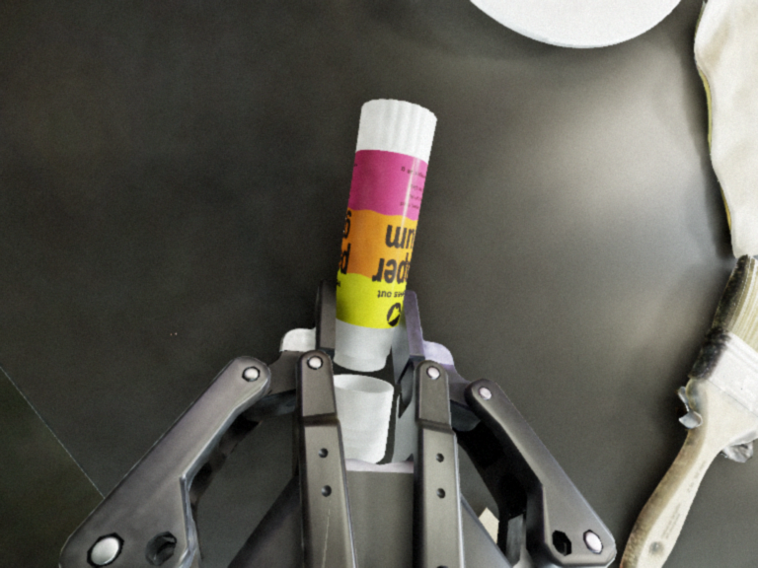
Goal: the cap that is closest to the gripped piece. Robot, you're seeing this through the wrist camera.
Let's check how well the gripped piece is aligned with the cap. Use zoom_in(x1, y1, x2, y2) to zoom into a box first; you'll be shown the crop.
zoom_in(170, 100, 490, 420)
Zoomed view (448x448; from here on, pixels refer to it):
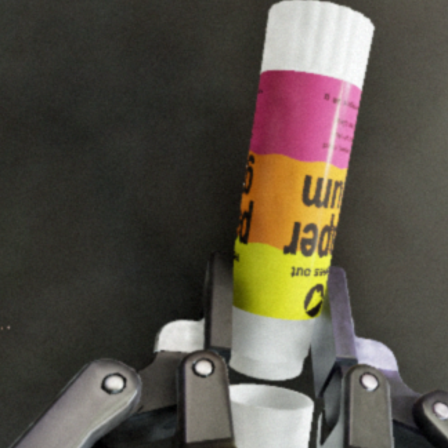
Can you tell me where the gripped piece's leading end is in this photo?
(264, 364)
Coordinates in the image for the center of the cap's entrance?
(267, 396)
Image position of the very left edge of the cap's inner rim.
(224, 390)
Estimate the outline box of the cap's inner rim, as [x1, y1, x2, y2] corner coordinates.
[224, 384, 309, 409]
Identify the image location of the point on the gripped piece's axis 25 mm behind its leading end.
(276, 290)
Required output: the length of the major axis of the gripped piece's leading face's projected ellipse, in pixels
76
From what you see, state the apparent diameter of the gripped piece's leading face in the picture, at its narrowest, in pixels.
29
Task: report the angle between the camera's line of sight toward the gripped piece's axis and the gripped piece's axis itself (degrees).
68
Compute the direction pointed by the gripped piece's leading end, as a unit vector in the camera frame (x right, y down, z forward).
[-0.17, 0.97, 0.16]
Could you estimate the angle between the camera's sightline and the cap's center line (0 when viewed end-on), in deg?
76
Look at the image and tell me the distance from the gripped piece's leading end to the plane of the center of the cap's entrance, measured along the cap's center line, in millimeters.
10
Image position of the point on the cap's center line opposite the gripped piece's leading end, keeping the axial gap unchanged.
(271, 365)
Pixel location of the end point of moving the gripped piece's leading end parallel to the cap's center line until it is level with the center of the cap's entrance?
(259, 395)
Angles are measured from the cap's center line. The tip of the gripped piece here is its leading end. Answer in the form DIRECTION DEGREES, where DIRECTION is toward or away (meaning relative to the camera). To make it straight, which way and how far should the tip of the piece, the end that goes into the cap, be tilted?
toward 11
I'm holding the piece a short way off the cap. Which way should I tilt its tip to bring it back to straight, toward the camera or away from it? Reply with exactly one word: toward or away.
toward
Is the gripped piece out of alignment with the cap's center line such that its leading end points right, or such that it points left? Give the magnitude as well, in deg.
1 degree left
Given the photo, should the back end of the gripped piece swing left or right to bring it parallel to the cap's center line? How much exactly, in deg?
1 degree left
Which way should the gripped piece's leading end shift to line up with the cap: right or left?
right
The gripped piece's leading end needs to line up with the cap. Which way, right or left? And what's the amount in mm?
3 mm right
